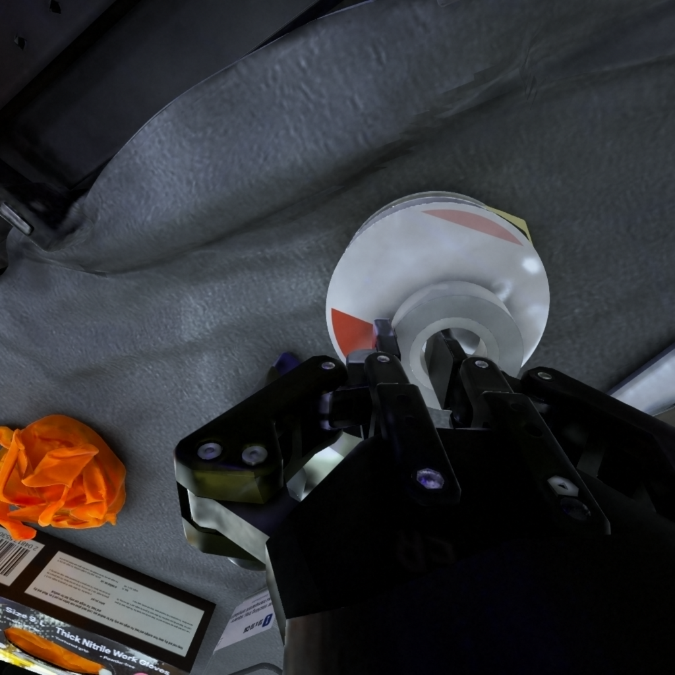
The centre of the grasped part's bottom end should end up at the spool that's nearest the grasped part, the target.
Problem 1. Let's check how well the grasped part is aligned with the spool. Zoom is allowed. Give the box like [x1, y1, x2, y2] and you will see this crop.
[260, 110, 670, 520]
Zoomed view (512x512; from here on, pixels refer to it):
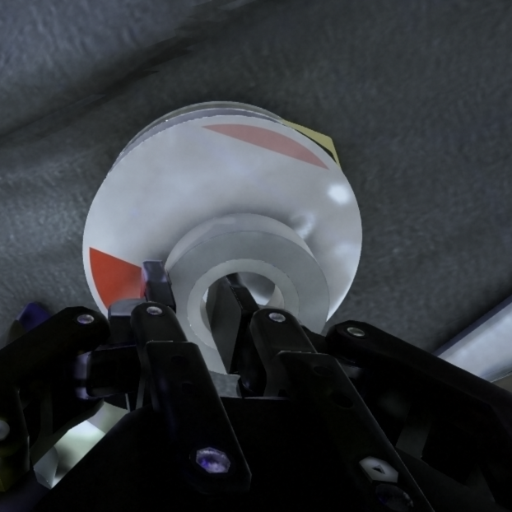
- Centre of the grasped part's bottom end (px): (236, 284)
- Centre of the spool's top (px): (215, 258)
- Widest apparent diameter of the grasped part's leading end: 155 px
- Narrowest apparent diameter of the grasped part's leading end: 133 px
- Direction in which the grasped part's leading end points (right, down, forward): [0.17, -0.43, 0.89]
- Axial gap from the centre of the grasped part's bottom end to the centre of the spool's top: 2.8 mm
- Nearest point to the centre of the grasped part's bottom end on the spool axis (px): (215, 261)
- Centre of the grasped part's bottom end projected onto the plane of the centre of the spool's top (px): (235, 281)

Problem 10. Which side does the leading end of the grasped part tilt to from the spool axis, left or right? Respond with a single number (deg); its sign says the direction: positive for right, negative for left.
1

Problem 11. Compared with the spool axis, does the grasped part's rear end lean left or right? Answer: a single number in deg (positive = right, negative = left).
-1

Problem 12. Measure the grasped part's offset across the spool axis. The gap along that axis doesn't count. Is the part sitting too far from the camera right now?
Yes

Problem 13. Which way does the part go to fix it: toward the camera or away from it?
Toward the camera, 10.8 mm.

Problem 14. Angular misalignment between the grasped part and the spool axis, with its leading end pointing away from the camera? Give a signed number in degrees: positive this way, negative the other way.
1
